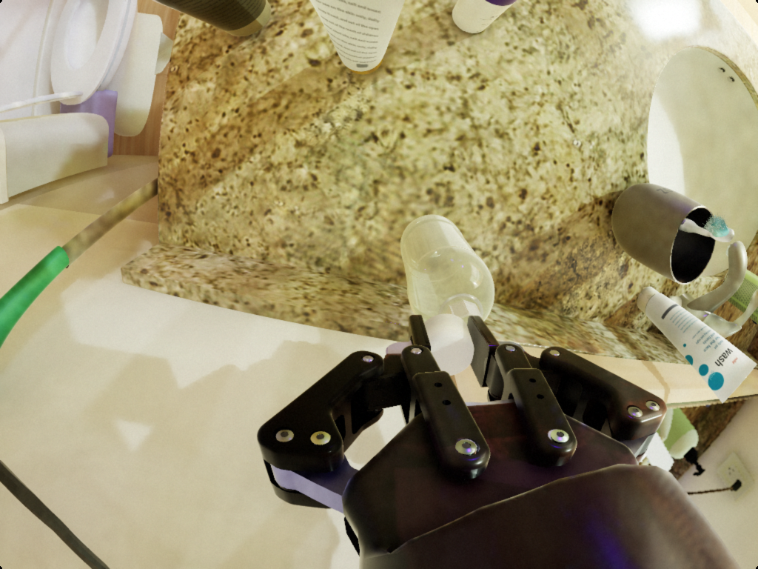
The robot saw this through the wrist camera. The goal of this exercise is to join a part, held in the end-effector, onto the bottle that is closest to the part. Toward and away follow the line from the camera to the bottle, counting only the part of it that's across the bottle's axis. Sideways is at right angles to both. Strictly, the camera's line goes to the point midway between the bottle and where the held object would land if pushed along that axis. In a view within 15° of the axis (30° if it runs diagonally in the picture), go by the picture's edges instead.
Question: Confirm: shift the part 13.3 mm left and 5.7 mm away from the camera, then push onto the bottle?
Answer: Not yet. That move goes the wrong way. Shift the part 13.3 mm right and 5.7 mm away from the camera. Then slide it straight on.
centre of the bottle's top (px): [467, 330]
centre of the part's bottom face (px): [443, 335]
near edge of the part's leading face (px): [435, 315]
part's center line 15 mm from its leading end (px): [447, 352]
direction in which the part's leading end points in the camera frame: [0.03, -0.44, 0.90]
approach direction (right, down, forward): [0.01, -0.43, 0.90]
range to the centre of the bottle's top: 18.4 cm
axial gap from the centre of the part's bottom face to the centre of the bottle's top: 4.4 mm
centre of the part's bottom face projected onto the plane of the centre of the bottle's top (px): [442, 330]
